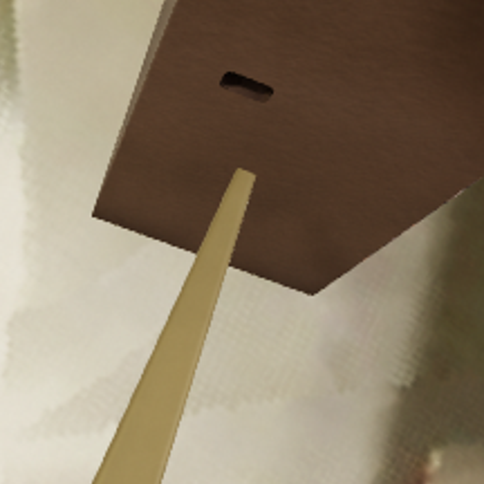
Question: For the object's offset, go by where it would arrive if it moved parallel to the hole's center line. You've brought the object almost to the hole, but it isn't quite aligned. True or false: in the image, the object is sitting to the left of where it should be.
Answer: False
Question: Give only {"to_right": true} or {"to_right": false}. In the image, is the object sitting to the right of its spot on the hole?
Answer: {"to_right": true}
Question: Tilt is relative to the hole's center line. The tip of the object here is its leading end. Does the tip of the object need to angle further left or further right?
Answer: Further left
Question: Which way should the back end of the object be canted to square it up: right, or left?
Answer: It should be canted right.
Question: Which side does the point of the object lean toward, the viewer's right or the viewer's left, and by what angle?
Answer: The viewer's right, 4°
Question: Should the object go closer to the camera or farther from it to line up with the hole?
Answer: Closer
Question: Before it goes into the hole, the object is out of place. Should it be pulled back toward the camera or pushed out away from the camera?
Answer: Pulled back
